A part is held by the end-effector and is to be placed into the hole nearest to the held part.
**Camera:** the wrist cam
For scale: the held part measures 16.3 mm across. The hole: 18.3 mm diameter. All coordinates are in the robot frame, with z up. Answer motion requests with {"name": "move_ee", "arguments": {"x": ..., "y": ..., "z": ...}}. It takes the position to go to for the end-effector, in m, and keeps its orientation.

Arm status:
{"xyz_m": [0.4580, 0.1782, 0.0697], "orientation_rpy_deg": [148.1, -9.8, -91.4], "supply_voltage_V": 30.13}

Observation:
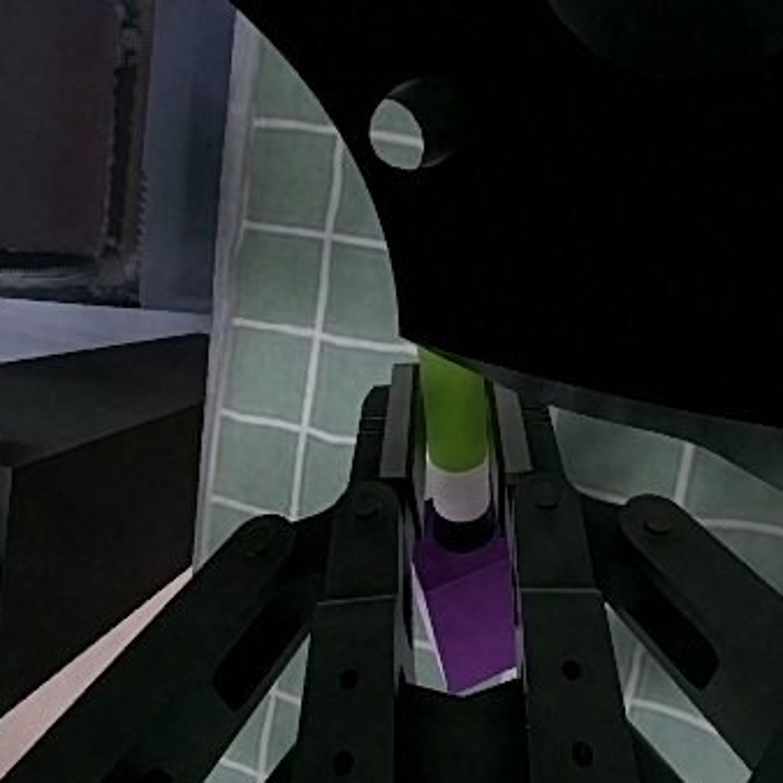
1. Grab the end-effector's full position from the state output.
[0.4580, 0.1782, 0.0697]
